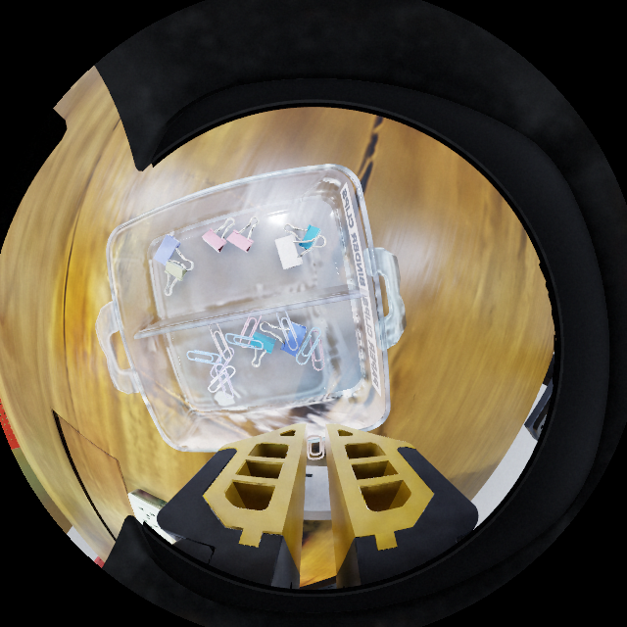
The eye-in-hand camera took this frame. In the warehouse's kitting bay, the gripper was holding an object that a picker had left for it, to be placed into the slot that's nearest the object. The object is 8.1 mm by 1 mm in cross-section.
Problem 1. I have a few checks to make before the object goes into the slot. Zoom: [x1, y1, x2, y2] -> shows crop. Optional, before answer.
[260, 400, 360, 500]
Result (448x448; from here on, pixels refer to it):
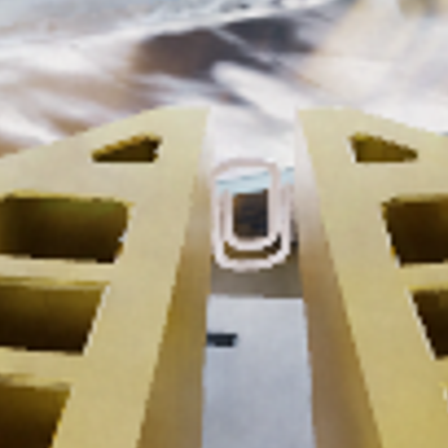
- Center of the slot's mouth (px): [205, 338]
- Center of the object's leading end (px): [252, 266]
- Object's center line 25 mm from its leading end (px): [250, 176]
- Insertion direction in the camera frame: [-0.10, 0.86, 0.49]
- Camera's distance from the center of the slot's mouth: 15.2 cm
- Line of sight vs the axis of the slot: 20 degrees
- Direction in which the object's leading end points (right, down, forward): [0.02, 0.83, 0.55]
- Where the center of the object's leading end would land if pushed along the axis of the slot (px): [225, 355]
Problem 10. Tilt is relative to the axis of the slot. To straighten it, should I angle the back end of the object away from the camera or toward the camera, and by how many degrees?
Away from the camera, 5 degrees
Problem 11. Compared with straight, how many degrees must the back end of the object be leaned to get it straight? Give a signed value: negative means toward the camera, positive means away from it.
+5°
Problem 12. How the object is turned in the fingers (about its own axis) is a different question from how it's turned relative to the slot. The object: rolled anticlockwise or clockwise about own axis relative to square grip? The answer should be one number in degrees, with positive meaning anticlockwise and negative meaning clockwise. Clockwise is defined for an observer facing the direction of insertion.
6
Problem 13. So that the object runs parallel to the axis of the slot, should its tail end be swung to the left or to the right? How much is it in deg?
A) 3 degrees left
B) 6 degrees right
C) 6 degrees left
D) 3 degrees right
B
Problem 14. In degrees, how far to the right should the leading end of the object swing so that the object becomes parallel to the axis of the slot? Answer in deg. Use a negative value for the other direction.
-6
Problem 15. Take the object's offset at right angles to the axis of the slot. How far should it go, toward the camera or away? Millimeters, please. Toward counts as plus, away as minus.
-1.9 mm
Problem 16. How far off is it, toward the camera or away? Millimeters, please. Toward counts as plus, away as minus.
+1.9 mm
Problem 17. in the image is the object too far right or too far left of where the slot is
too far right
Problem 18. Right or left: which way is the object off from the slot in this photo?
It's off to the right.
